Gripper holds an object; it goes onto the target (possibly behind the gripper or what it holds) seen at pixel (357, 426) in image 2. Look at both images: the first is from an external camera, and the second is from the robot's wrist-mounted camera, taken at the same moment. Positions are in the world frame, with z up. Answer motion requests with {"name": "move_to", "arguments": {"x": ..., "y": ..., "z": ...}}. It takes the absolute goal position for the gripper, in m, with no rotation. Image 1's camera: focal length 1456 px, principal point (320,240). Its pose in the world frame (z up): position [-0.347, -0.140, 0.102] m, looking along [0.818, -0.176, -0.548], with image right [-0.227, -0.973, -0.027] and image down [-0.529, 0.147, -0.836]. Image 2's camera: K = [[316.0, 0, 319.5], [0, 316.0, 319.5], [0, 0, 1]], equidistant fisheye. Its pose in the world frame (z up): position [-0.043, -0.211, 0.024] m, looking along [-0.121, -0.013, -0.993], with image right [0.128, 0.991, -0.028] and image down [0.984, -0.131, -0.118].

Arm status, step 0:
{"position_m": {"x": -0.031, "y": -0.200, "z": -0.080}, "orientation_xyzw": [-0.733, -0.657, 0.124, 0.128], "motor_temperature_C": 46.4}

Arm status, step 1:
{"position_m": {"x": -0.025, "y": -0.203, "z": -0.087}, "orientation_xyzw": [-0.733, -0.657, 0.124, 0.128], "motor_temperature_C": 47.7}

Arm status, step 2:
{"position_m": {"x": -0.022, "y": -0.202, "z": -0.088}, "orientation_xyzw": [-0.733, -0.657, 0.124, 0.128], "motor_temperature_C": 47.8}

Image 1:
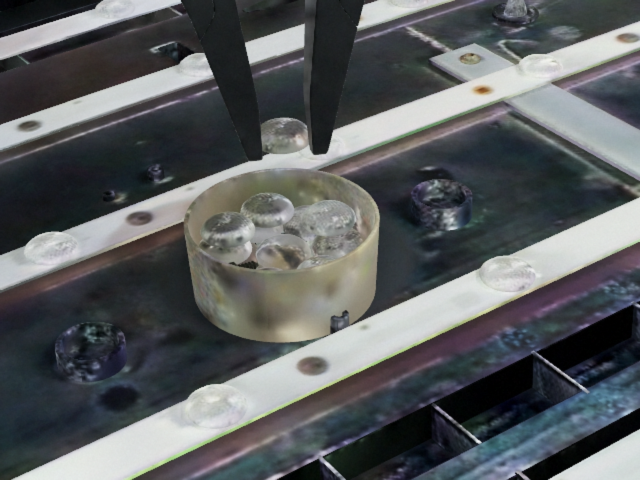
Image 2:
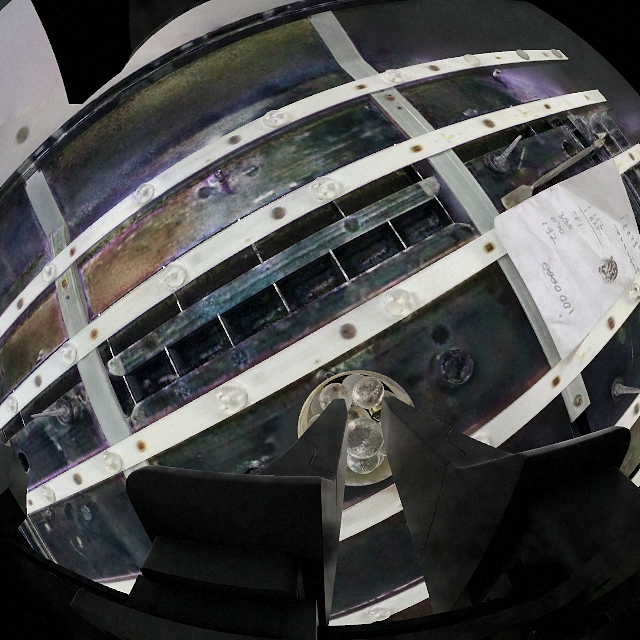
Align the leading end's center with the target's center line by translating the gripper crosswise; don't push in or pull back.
{"name": "move_to", "arguments": {"x": -0.018, "y": -0.201, "z": -0.088}}
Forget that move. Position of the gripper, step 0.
{"x": -0.031, "y": -0.200, "z": -0.080}
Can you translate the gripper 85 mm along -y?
{"name": "move_to", "arguments": {"x": -0.022, "y": -0.287, "z": -0.088}}
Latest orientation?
[-0.733, -0.657, 0.124, 0.128]
